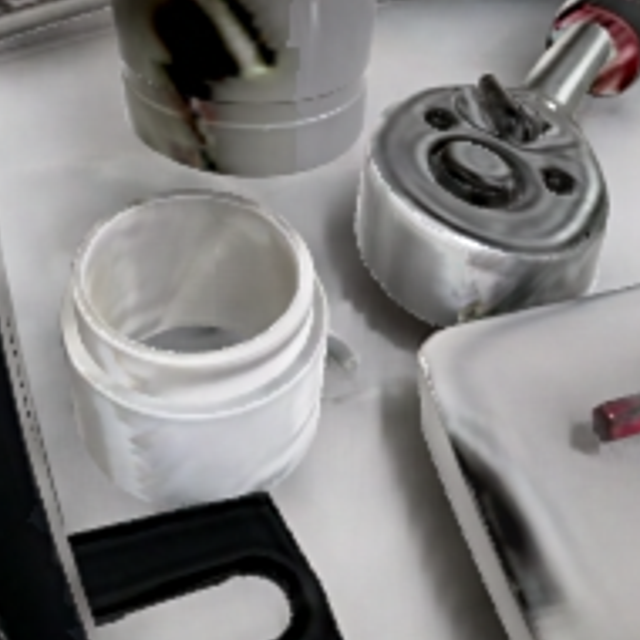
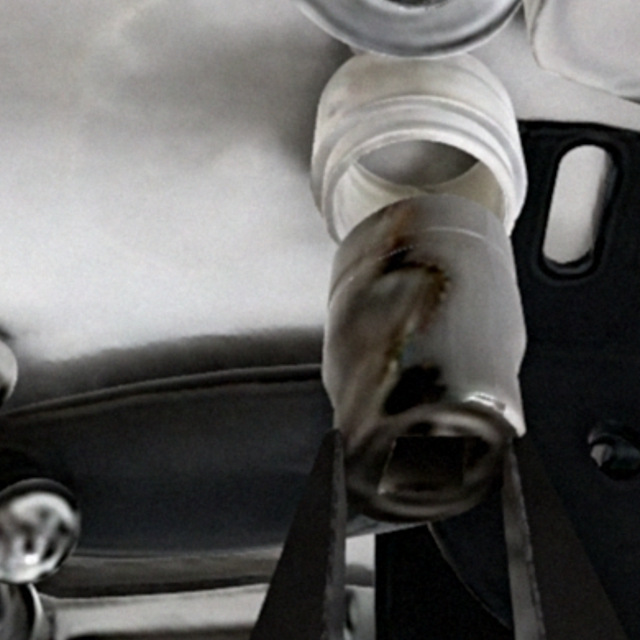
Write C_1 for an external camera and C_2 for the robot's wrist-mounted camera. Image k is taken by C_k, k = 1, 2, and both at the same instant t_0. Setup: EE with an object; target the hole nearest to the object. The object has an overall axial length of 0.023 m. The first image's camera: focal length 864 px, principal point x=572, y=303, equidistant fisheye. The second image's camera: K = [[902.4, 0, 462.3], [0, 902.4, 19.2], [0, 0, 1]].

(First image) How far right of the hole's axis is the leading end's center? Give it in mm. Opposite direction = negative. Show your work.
Leading end at x=244, y=115, hole at x=191, y=266
Gap along the axis ≈ 14.9 mm
Pushed straight in, it lands at x=232, y=249
Its miss has a component of 40.0 px right
Scale that way ≈ 10.41 px/mm
Offset = 40.0 / 10.41 = 3.8 mm
Final answer: 3.8

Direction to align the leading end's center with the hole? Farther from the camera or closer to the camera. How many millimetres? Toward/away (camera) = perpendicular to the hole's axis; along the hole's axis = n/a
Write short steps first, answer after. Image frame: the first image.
The first image: leading end at x=244, y=115, hole at x=191, y=266
The second image: leading end at x=418, y=262, hole at x=419, y=210
Let g be the gap along the axis, d the offset away from the first image's camera, and s the offset to the right in the first image
s ≈ 3.8 mm
In the first image it looks 12.8 mm out along the axis: 0.74 g + 0.67 d - 0.02 s = 12.8
In the second image it looks 5.3 mm out along the axis: 0.61 g - 0.39 d - 0.69 s = 5.3
Solving: g = 14.8 mm, d = 2.9 mm
Final answer: Closer, 2.9 mm

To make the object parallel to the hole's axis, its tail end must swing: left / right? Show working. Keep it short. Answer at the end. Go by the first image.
Leading end at x=244, y=115
10 mm back along its center line: x=249, y=10
If it were straight, that would be at x=257, y=9
The difference has a component of 8.1 px left
At about 12.48 px/mm, that's 8.1 / 12.48 = 0.6 mm
Its tail end leans asin(0.6 / 10) = 3° that way, so its leading end points right
Final answer: Right
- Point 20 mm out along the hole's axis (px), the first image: x=201, y=75
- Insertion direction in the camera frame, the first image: [-0.31, 0.72, 0.63]
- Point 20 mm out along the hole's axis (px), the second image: x=426, y=330
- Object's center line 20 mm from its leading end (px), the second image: x=426, y=427
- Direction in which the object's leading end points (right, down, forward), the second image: [-0.08, -0.49, 0.87]
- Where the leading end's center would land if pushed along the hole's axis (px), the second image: x=413, y=180

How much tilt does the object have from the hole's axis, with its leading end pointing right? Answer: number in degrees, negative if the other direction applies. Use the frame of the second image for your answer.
0
